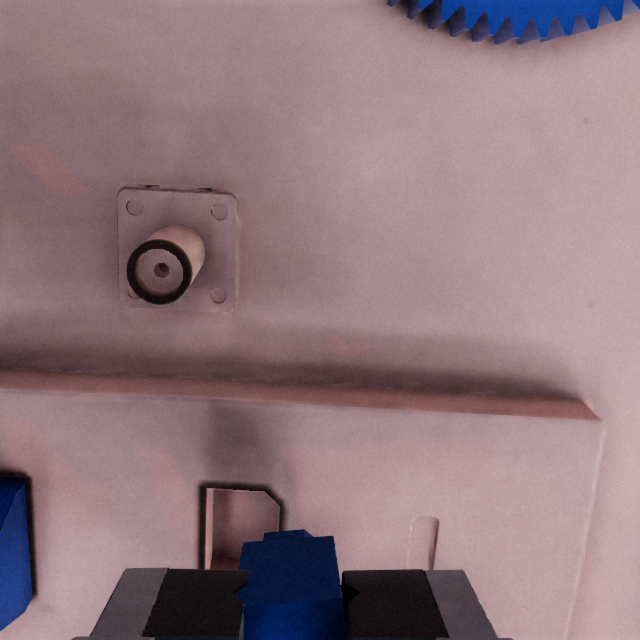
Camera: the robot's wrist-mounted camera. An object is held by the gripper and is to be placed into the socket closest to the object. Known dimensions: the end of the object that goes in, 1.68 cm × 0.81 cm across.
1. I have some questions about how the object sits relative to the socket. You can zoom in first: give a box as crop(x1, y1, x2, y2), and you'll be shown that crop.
crop(170, 370, 440, 640)
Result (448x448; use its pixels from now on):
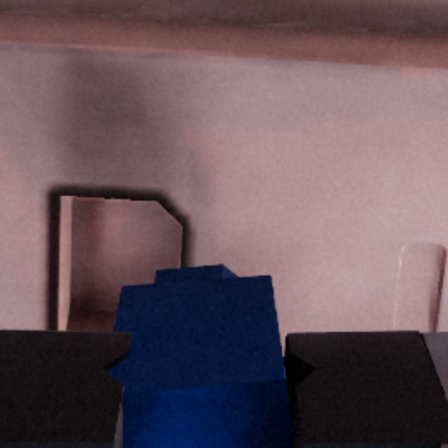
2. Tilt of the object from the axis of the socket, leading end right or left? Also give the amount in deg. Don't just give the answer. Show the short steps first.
Leading end at (209, 358)
10 mm back along its center line: (208, 418)
If it were straight, that would be at (208, 439)
The difference has a component of 1.5 px left
At about 12.78 px/mm, that's 1.5 / 12.78 = 0.1 mm
Its rear end leans asin(0.1 / 10) = 1° that way, so its leading end points right
=> 1° right
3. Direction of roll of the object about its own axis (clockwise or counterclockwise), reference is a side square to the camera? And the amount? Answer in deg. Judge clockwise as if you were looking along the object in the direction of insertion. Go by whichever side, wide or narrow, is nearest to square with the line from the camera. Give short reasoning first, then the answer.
Across its leading end, its midline runs from (164, 362) to (255, 353)
Square to the camera, that would run from (164, 357) to (255, 358)
So it's rolled about 6° counterclockwise
=> 6° counterclockwise
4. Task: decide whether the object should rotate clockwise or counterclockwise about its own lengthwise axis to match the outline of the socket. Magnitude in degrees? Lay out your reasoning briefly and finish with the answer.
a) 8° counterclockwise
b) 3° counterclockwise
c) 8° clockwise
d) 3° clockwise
Across its leading end, its midline runs from (164, 362) to (255, 353)
Matched to the socket, that would run from (164, 356) to (255, 360)
So it's rolled about 8° counterclockwise
=> c
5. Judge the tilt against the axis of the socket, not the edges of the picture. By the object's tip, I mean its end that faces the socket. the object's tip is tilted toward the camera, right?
no
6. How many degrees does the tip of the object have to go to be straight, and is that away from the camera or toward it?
10°, toward the camera
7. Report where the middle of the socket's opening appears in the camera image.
(118, 294)
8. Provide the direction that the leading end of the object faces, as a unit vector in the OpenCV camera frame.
[-0.03, -0.10, 0.99]
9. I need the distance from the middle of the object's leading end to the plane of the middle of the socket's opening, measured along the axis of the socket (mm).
9.3
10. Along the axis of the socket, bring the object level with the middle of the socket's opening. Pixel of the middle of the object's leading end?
(210, 295)
